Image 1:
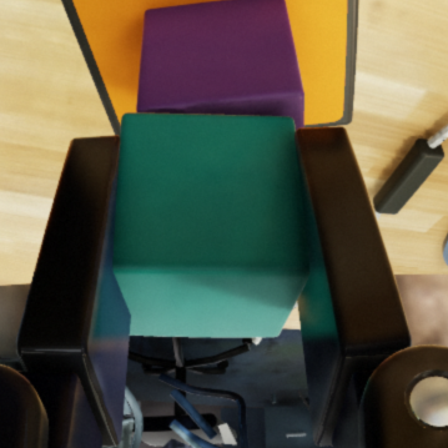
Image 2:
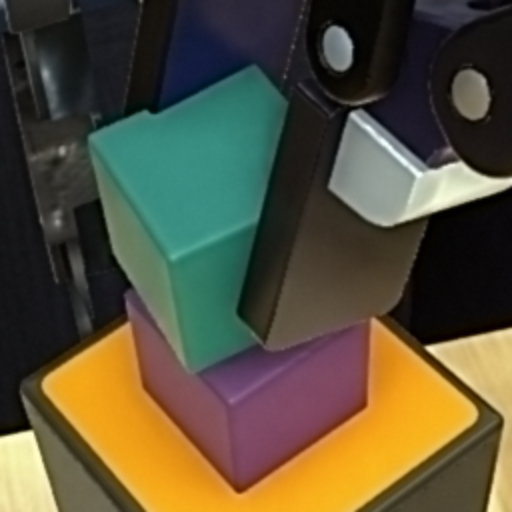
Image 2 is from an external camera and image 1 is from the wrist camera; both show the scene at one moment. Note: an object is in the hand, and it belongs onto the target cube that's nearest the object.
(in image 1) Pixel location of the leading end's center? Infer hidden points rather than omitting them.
(204, 162)
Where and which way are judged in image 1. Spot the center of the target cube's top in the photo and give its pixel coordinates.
(227, 154)
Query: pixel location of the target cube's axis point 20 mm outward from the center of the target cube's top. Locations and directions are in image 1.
(232, 265)
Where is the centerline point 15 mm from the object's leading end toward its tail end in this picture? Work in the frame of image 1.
(205, 245)
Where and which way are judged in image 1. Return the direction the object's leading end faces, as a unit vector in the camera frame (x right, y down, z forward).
[0.03, -0.79, 0.61]
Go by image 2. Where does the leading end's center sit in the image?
(229, 276)
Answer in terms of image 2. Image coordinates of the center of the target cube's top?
(245, 298)
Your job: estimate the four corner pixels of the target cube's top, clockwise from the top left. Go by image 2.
(120, 290), (260, 202), (376, 307), (229, 406)
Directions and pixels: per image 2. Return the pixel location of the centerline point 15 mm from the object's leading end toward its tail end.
(220, 206)
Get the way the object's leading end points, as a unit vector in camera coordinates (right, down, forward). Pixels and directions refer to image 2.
[0.17, 0.61, 0.77]
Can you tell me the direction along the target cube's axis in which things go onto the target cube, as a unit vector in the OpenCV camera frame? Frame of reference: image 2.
[0.15, 0.62, 0.77]
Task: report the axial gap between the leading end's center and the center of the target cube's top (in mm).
1.3
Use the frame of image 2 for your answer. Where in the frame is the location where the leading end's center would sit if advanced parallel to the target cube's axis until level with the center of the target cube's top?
(229, 282)
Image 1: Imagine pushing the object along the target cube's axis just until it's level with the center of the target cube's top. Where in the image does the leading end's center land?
(204, 156)
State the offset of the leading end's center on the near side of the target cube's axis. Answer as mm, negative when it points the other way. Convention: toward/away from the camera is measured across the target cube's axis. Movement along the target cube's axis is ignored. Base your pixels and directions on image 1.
-0.2
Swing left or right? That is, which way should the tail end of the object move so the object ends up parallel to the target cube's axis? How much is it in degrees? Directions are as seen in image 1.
0.6° right
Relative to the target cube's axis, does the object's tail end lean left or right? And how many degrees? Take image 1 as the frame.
0.6° left
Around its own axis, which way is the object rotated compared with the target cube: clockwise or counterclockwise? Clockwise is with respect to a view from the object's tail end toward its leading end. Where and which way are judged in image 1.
clockwise
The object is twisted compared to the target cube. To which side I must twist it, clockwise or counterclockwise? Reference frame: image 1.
Counterclockwise
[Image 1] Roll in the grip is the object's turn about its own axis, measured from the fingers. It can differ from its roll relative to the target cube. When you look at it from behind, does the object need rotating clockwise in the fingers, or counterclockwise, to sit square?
counterclockwise
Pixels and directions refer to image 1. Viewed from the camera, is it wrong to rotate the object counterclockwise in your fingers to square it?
No
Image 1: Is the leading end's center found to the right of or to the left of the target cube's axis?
left
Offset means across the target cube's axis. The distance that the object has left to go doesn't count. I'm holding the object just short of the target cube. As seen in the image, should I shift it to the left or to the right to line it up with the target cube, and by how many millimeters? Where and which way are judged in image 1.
To the right, 3.8 mm
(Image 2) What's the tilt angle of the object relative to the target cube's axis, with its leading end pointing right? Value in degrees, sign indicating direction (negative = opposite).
1.3
